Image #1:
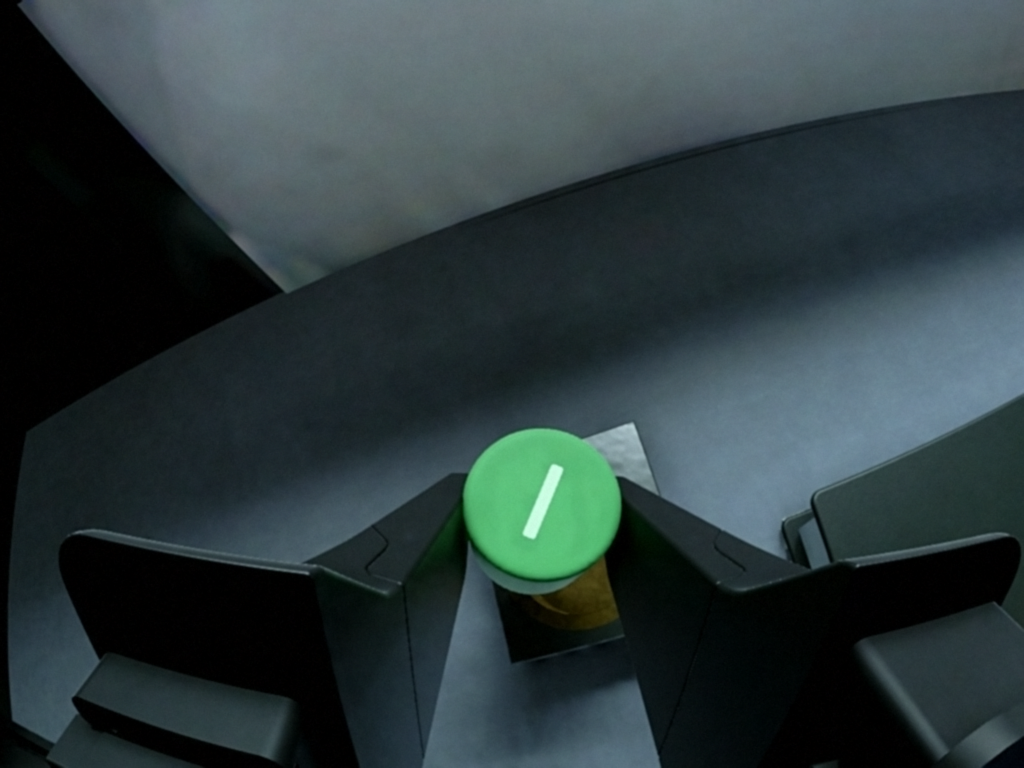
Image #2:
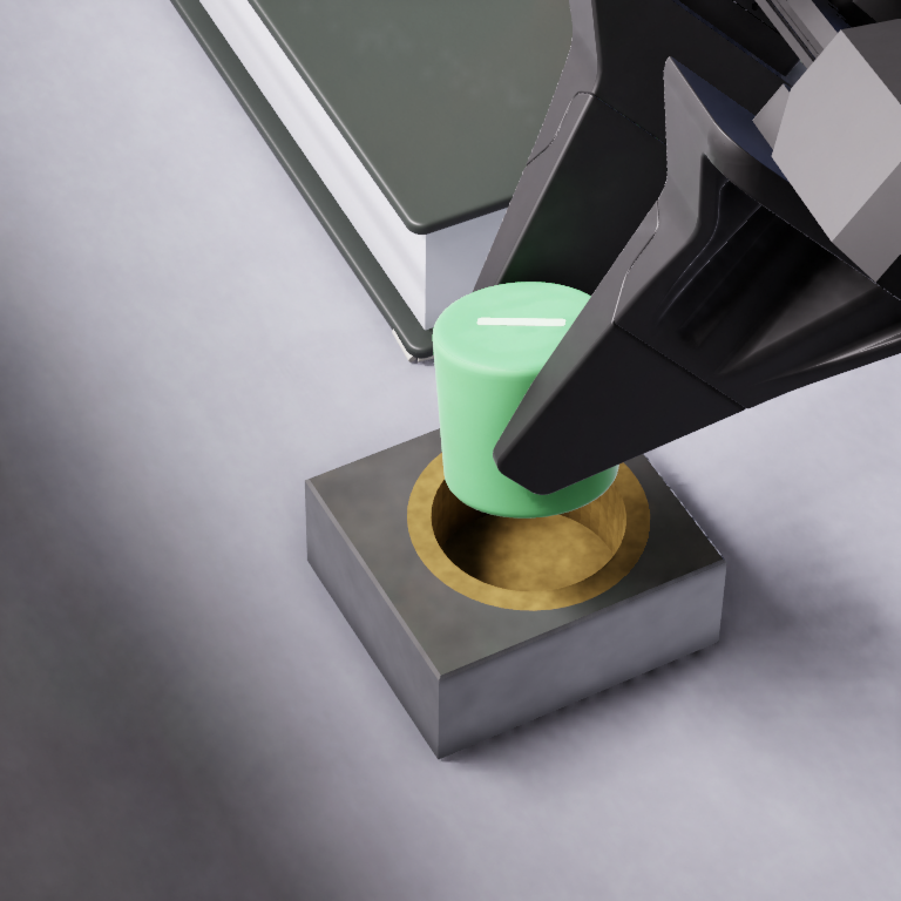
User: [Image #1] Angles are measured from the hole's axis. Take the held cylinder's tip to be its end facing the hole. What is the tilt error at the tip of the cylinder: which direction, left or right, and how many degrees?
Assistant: Left, 16°
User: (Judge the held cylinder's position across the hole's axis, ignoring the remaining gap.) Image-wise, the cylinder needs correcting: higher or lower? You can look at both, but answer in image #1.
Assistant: Lower
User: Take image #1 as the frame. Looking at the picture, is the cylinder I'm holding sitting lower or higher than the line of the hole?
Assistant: higher
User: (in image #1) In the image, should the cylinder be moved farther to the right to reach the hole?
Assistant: Yes
